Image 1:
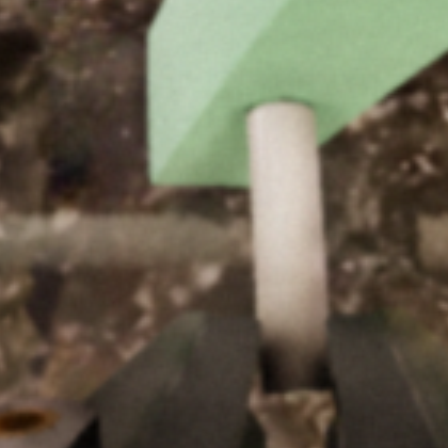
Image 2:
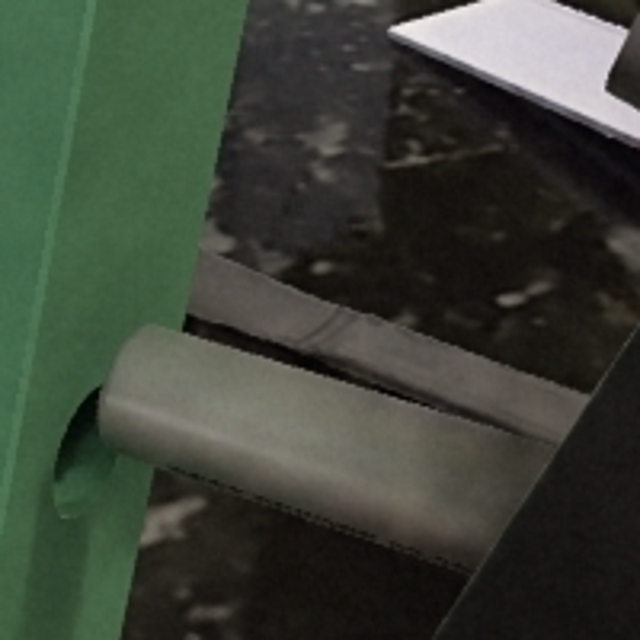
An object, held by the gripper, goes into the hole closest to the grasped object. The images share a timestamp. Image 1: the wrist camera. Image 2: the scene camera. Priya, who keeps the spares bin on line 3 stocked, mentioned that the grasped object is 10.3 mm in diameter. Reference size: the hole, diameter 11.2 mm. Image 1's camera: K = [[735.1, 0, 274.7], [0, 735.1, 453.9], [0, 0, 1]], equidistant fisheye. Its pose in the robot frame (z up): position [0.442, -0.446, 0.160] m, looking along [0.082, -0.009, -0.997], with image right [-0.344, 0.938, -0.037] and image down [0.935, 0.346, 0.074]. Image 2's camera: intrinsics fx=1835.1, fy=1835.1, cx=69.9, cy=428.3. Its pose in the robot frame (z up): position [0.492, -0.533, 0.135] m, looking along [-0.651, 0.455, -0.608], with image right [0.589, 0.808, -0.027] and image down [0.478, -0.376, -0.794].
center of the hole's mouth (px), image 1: [280, 110]
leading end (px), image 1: [281, 111]
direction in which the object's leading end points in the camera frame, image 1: [-0.05, -1.00, -0.07]
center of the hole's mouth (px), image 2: [89, 451]
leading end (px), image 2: [125, 385]
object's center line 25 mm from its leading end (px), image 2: [433, 485]
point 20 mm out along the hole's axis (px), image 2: [320, 530]
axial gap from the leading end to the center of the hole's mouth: 3.2 mm
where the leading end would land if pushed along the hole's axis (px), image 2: [88, 374]
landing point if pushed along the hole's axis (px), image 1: [280, 92]
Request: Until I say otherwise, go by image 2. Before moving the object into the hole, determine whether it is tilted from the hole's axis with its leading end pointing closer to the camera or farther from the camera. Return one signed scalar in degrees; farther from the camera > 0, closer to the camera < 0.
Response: 0
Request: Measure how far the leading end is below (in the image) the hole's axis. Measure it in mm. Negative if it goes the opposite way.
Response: -5.8
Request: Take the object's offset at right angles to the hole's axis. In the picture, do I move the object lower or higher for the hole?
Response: Move it lower in the picture.
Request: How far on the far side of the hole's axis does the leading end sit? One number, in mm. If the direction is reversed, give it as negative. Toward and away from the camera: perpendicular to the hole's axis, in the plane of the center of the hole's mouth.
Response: -4.8
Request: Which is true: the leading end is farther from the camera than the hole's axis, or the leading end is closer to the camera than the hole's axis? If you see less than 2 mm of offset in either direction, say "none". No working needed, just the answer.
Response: closer
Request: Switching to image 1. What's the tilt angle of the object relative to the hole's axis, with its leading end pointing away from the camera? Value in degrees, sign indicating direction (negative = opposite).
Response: 0
